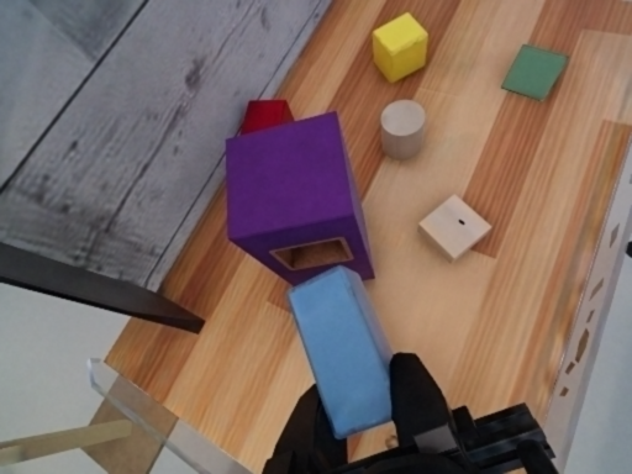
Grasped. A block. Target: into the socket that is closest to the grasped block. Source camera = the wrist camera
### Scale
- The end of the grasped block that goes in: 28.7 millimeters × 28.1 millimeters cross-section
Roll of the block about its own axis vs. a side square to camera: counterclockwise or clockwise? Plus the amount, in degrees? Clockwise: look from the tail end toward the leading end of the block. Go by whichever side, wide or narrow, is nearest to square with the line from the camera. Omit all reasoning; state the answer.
counterclockwise, 17°
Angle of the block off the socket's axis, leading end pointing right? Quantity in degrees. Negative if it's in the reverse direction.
-14
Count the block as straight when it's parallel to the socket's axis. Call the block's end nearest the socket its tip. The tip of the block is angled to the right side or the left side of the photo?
It is angled to the left side.
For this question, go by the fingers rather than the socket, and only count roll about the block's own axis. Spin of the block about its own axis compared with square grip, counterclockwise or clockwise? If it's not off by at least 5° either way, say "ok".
ok
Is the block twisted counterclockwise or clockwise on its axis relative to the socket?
counterclockwise
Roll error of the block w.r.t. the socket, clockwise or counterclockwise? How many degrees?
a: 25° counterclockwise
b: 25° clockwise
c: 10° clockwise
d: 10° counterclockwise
d
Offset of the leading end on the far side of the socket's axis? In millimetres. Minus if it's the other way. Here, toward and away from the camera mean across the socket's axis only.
0
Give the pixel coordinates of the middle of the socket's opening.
(314,255)
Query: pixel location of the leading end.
(323,280)
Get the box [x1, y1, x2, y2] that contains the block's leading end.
[283, 262, 358, 295]
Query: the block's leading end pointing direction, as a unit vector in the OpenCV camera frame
[-0.35, -0.86, 0.36]
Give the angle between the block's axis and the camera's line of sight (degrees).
76°
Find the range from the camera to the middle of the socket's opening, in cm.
16.4 cm
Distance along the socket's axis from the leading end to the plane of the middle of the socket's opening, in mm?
13 mm
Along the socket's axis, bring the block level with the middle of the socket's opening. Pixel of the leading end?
(319,254)
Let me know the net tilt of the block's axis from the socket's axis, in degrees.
14°
